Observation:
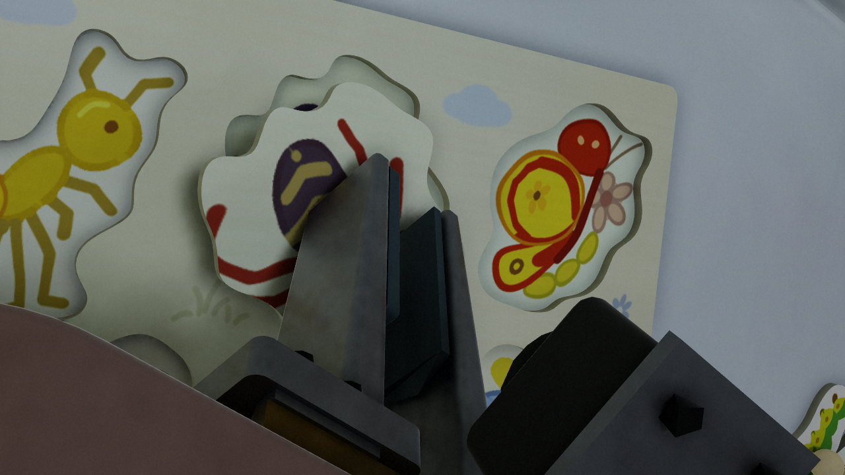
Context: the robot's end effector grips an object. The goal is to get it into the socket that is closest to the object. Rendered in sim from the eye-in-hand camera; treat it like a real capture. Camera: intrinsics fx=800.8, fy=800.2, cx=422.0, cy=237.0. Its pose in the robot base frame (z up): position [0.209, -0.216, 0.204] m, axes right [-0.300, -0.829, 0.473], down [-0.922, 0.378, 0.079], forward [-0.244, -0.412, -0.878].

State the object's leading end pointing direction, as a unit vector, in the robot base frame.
[0.03, -0.01, -1.00]
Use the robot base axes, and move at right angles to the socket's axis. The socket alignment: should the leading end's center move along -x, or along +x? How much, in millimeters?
+x, 4.9 mm
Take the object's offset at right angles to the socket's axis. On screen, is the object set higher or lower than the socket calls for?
lower
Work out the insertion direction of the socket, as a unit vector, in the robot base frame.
[0.00, 0.00, -1.00]
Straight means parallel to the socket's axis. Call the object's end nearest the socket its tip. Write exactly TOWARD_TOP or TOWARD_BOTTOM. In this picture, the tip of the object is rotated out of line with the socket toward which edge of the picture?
TOWARD_TOP
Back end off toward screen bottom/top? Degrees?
Toward screen bottom, 2°
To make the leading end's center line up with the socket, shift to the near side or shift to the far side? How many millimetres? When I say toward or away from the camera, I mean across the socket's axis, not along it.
Far side, 12.7 mm
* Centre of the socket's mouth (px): [345, 183]
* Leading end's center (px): [336, 231]
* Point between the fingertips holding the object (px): [383, 216]
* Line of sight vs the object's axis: 23 degrees
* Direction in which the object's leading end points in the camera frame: [-0.47, -0.11, 0.87]
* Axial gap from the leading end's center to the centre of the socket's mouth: 28.5 mm
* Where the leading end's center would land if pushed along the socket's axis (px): [295, 223]
